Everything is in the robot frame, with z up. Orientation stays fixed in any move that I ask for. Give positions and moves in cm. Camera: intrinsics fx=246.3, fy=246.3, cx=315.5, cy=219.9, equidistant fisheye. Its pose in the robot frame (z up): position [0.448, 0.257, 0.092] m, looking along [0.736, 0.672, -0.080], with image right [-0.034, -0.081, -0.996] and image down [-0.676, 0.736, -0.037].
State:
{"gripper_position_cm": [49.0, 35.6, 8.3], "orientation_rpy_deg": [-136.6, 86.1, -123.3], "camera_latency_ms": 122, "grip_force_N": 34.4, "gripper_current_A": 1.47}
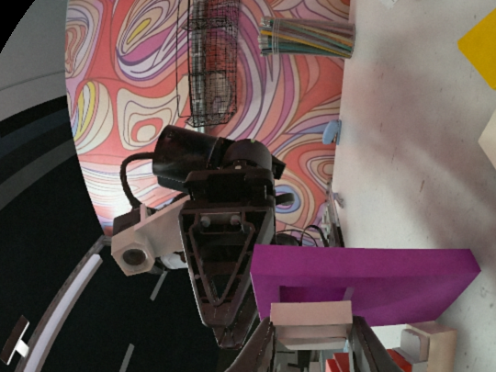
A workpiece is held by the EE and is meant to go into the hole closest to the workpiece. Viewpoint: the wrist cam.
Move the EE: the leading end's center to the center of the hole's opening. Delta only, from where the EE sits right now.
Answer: [0.6, 0.3, 0.0]
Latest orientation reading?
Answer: [-136.6, 86.1, -123.3]
